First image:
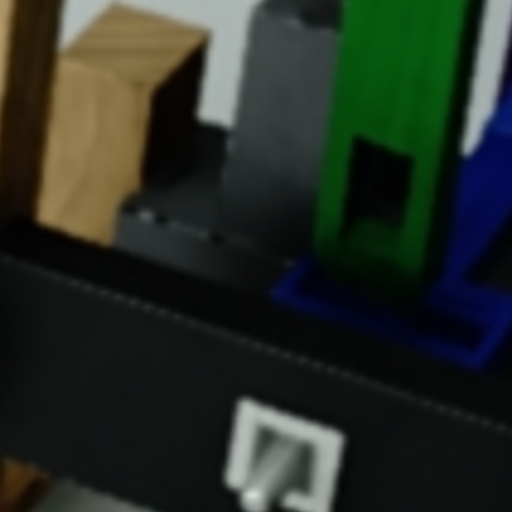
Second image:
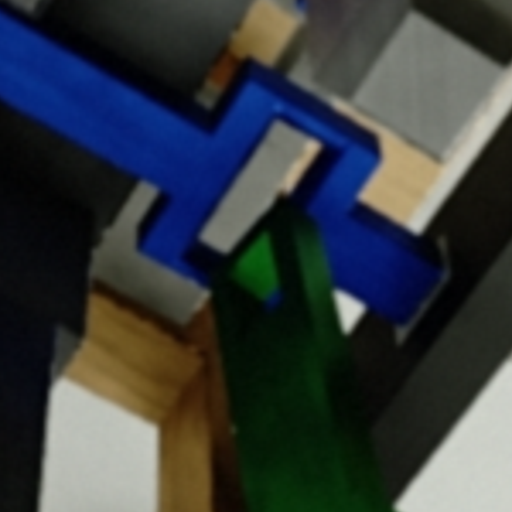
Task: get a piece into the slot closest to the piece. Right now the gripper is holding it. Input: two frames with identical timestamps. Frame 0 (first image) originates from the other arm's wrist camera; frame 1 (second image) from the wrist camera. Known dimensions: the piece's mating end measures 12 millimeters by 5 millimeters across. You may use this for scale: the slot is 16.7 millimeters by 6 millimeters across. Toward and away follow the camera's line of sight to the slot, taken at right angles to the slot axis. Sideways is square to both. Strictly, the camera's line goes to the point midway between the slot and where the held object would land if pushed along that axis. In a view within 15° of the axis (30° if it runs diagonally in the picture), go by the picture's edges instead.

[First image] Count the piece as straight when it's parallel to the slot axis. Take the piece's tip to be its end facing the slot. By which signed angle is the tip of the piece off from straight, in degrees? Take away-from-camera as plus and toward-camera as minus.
+5°
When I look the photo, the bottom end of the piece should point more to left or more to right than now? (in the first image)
left
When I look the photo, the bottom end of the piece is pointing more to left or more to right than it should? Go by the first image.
right
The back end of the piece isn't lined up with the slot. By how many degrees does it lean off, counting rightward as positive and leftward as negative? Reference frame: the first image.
-2°
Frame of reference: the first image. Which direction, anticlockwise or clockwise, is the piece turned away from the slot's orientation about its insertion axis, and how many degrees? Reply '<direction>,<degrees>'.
clockwise,7
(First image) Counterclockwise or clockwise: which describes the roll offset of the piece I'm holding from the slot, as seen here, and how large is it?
Clockwise, 7°.
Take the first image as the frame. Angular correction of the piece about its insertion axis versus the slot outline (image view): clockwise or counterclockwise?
counterclockwise
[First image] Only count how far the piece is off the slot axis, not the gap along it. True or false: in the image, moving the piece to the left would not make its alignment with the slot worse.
False
